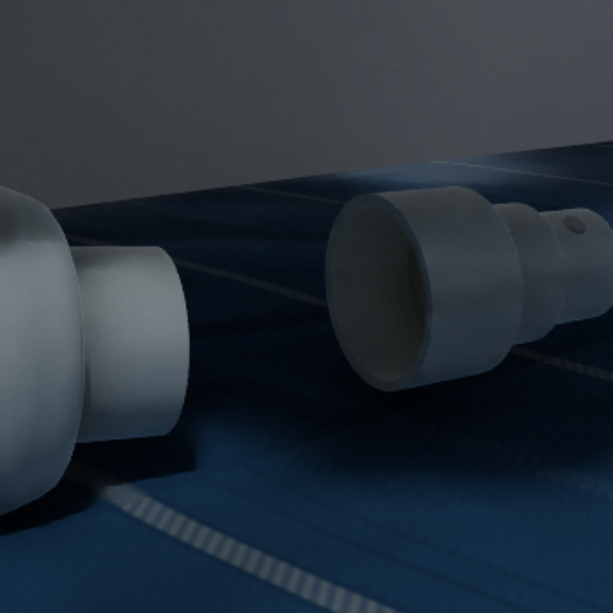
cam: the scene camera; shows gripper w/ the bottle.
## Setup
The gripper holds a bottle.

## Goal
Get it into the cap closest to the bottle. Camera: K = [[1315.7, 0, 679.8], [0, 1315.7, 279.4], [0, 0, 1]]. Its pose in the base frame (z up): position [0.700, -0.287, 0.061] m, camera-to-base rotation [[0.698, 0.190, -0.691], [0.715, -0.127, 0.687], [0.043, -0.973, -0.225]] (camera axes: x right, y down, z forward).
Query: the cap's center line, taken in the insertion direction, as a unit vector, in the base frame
[0.00, 1.00, -0.01]
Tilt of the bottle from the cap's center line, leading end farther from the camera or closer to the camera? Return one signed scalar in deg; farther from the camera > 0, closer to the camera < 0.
-4
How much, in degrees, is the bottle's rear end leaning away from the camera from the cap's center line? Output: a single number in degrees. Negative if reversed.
4
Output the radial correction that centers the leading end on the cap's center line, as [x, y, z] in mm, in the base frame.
[-0.3, 0.0, 1.7]
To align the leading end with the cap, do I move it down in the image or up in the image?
up
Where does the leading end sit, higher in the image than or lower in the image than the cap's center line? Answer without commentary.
lower
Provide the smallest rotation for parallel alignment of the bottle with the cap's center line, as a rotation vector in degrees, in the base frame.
[5, 0, 6]
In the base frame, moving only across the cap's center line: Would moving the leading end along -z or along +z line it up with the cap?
+z
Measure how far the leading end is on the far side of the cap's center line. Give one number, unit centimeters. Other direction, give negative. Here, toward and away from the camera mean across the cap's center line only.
0.0
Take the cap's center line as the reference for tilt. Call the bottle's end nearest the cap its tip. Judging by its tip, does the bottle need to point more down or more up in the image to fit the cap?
up
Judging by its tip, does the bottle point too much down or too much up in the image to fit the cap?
down
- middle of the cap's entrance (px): [376, 293]
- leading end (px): [157, 340]
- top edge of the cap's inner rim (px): [362, 205]
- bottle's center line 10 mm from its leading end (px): [58, 345]
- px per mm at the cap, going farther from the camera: 4.2
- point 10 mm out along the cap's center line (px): [301, 303]
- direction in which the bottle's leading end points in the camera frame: [0.78, -0.02, 0.63]
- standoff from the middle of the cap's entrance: 2.7 cm
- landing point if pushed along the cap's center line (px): [377, 307]
